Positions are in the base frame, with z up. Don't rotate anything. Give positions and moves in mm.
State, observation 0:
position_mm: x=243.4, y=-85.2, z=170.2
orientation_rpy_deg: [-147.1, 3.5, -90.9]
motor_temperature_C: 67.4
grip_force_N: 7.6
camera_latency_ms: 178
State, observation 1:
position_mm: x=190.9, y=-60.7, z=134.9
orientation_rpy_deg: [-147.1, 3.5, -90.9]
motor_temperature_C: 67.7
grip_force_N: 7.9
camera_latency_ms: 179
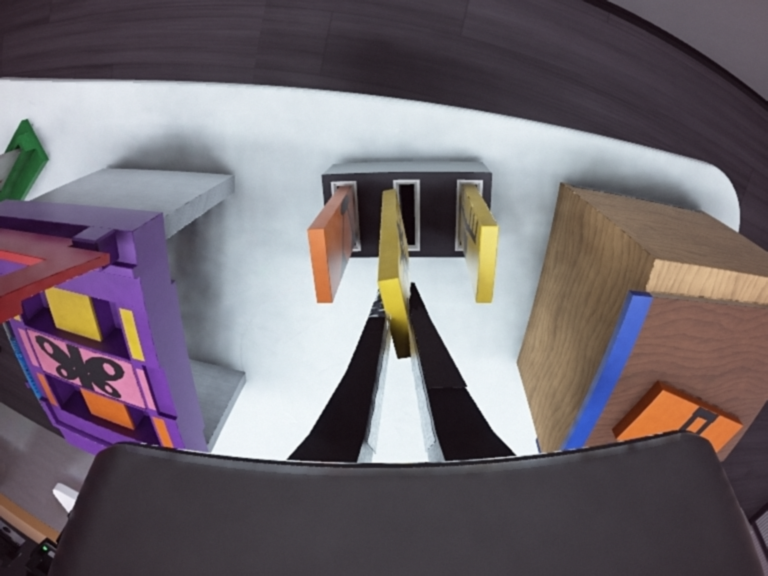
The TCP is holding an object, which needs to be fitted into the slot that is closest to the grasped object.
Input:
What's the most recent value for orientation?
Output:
[-147.1, 3.5, -90.9]
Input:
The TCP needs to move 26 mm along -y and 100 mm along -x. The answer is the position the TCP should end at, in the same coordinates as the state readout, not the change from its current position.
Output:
x=90.9, y=-86.7, z=134.9
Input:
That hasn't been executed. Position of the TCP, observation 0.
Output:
x=243.4, y=-85.2, z=170.2
